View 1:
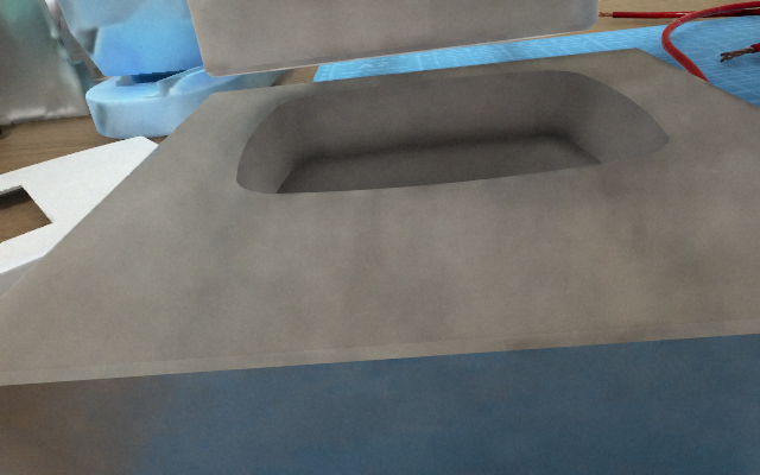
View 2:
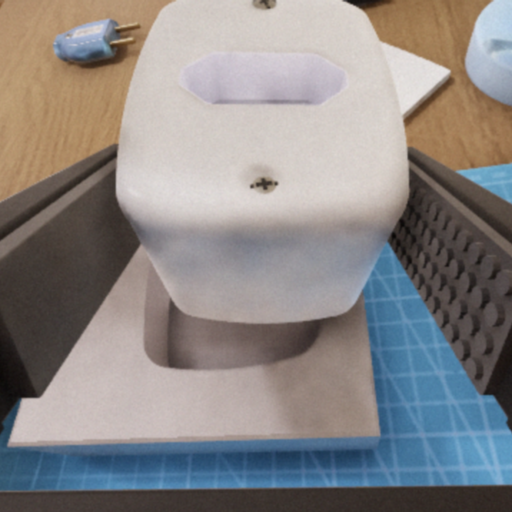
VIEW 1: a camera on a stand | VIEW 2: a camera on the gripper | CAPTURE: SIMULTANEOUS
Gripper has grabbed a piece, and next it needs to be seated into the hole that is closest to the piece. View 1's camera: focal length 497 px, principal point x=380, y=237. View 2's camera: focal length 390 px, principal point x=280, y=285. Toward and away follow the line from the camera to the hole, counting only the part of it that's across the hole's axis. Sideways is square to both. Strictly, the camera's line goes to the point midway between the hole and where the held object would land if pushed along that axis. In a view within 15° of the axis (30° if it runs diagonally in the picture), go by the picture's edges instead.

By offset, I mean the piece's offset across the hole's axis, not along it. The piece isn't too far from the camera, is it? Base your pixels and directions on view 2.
Yes, it is.
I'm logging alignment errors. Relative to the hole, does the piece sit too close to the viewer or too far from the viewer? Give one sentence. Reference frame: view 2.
It sits too far from the viewer.
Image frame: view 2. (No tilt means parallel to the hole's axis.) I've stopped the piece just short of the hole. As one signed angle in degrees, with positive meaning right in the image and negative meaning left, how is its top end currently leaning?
12°
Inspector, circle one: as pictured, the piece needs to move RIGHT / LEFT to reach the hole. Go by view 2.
Left
